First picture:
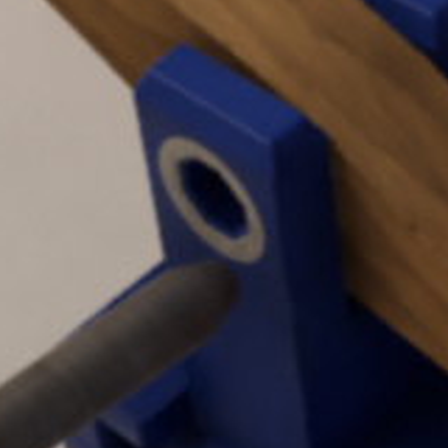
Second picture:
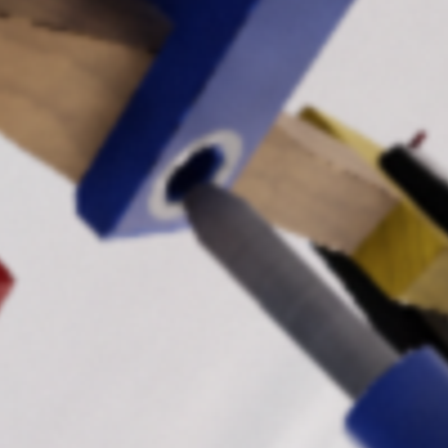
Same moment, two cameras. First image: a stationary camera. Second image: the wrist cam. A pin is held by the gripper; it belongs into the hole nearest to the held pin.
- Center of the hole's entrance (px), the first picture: [211, 199]
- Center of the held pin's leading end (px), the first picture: [227, 278]
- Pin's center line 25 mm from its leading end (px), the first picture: [29, 415]
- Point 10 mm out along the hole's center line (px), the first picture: [139, 257]
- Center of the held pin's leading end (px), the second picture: [194, 193]
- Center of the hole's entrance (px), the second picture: [195, 175]
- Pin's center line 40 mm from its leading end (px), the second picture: [417, 422]
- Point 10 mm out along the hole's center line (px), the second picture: [246, 227]
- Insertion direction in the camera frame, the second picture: [-0.70, -0.70, 0.16]
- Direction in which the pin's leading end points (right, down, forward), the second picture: [-0.70, -0.71, 0.09]
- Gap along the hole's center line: 5 mm
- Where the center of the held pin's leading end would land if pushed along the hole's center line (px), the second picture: [167, 164]
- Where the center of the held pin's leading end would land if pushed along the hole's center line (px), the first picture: [264, 247]

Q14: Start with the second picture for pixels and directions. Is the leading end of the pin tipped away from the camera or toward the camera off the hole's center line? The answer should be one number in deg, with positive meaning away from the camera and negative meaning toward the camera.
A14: -4

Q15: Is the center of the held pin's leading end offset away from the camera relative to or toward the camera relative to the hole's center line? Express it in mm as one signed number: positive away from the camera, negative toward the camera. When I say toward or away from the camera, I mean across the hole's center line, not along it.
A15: -7

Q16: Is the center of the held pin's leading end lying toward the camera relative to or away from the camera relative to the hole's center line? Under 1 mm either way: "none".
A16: Toward
